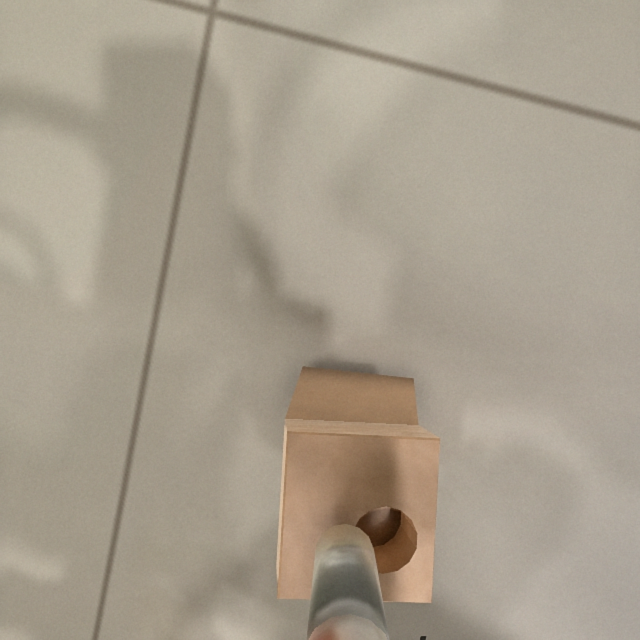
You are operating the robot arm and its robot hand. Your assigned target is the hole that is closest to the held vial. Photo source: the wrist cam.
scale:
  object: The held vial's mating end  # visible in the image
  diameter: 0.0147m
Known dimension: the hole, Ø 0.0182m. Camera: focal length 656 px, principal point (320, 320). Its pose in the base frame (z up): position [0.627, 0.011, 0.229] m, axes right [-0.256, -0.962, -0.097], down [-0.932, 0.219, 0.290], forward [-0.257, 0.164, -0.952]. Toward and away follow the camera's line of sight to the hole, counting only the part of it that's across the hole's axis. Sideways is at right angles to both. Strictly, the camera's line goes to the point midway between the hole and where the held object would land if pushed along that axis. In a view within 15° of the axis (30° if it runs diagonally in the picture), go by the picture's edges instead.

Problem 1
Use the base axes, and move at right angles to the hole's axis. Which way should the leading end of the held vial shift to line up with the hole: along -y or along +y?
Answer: -y
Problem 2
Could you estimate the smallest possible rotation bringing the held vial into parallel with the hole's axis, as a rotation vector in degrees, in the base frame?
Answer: [5, -1, -2]
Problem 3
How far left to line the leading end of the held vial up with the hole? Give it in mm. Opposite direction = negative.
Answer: -10.8
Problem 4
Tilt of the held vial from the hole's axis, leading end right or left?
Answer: Right
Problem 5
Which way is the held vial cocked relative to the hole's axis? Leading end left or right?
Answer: Right
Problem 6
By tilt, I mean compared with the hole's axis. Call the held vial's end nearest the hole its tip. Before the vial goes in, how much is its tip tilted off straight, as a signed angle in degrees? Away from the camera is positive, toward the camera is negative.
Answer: +2°
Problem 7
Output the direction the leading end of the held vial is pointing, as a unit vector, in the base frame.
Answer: [-0.29, 0.14, -0.95]
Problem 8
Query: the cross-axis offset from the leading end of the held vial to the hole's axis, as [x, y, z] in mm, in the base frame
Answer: [-4.9, -11.5, -1.6]
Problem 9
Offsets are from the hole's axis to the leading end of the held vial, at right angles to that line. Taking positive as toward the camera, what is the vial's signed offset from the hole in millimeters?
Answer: +6.5 mm
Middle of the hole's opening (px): (384, 540)
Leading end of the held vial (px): (344, 552)
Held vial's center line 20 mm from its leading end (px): (345, 582)
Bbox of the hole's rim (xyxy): [352, 506, 417, 573]
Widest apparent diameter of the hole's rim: 68 px
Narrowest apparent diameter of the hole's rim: 65 px
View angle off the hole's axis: 20 degrees
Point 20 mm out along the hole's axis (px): (399, 566)
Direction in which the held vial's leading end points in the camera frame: [0.03, 0.02, 1.00]
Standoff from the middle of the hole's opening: 13.7 mm
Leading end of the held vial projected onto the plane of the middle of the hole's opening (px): (338, 535)
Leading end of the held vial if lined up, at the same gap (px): (394, 557)
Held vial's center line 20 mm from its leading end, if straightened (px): (354, 582)
